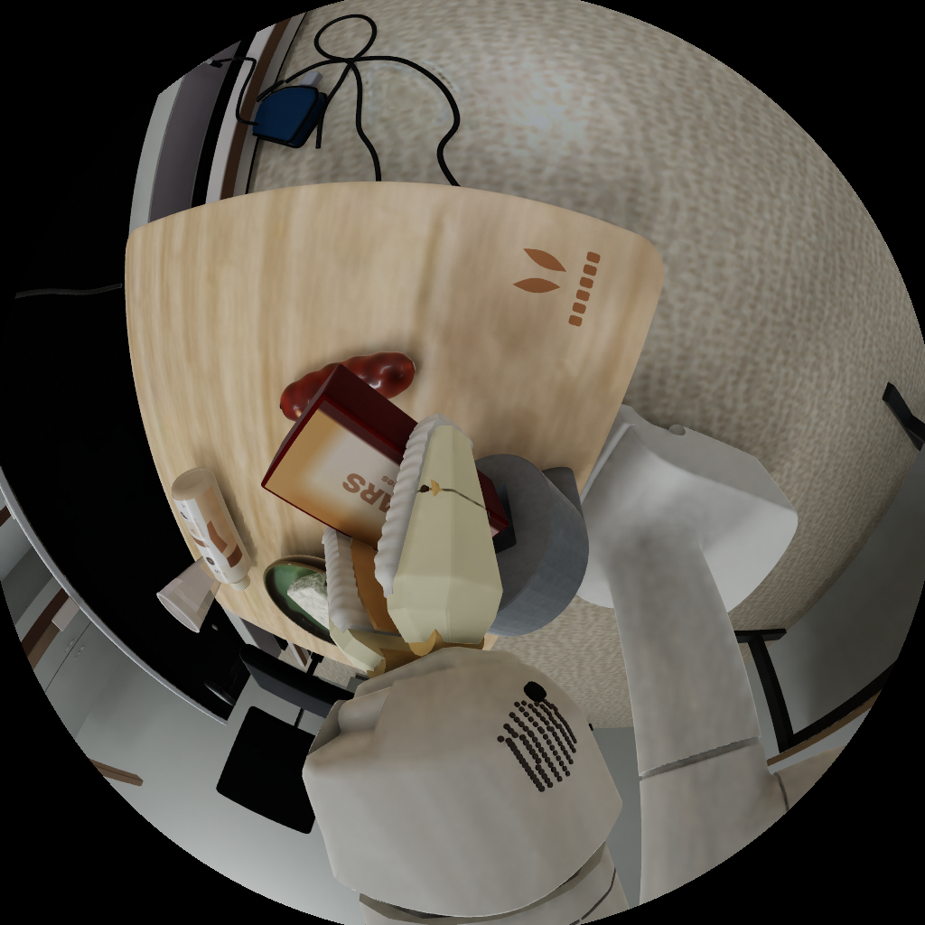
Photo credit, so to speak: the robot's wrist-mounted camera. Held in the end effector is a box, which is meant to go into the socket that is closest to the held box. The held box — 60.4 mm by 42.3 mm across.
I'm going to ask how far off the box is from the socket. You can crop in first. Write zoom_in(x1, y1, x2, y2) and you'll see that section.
zoom_in(220, 340, 580, 700)
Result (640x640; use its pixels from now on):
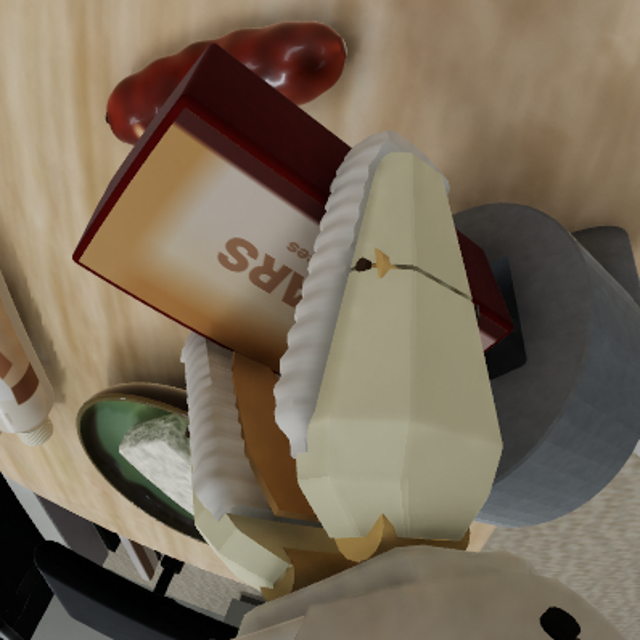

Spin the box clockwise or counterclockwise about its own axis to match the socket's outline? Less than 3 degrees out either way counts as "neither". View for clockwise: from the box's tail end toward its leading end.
Clockwise

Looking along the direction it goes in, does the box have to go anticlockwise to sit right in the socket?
No

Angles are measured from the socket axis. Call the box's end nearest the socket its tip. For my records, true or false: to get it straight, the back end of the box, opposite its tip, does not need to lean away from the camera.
True

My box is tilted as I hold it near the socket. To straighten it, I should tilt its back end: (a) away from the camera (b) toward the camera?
b

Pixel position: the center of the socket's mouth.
[443, 342]

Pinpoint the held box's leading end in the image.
[436, 338]

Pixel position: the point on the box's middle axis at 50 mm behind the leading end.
[326, 270]

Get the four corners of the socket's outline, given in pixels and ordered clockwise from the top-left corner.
[379, 325], [507, 254], [527, 363], [380, 426]

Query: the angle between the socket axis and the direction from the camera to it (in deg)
47 degrees

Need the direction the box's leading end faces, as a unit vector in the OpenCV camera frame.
[0.69, 0.53, 0.50]

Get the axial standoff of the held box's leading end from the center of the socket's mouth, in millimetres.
3.5 mm

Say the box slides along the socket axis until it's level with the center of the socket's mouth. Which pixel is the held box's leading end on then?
[442, 342]
